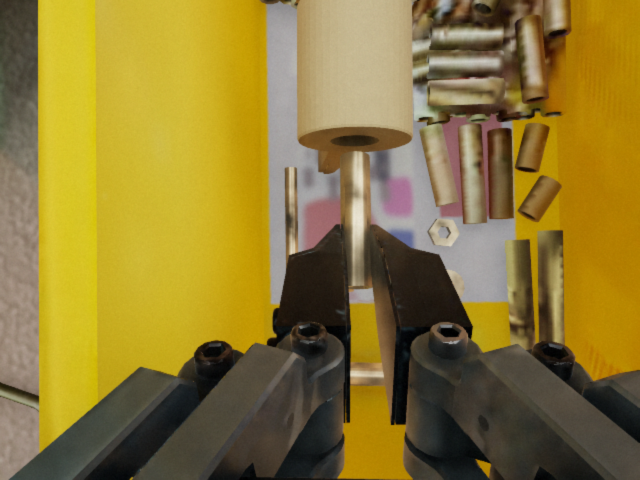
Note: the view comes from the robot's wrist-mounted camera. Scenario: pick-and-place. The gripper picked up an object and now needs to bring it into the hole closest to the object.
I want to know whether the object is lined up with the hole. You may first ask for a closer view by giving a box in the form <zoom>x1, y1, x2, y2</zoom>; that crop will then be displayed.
<zoom>270, 90, 450, 270</zoom>
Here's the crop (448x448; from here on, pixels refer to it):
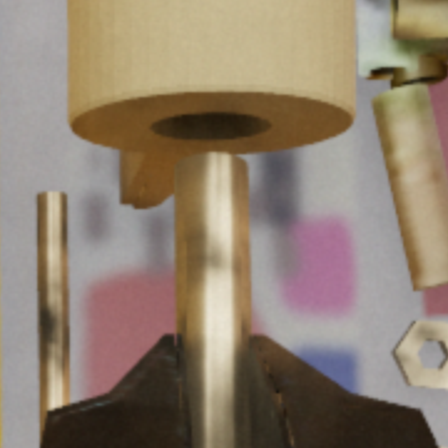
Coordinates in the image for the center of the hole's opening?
x=210, y=127
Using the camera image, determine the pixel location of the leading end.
x=211, y=167
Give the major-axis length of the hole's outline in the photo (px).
123 px
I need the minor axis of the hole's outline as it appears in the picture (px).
28 px
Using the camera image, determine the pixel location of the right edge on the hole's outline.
x=272, y=126
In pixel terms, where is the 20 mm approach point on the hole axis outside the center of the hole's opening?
x=211, y=312
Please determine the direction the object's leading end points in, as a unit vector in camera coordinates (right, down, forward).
[0.00, -0.98, 0.21]
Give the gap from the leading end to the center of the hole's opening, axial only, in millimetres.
3.0 mm
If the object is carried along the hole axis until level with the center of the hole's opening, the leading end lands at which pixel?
x=211, y=141
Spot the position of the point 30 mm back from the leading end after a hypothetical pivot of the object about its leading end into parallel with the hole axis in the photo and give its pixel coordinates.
x=212, y=431
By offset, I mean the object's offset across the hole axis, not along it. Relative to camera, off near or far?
Far
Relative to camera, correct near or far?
Near
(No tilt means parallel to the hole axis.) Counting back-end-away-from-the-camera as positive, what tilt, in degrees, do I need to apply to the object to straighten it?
11.1 degrees
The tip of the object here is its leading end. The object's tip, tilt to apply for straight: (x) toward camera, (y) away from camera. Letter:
x
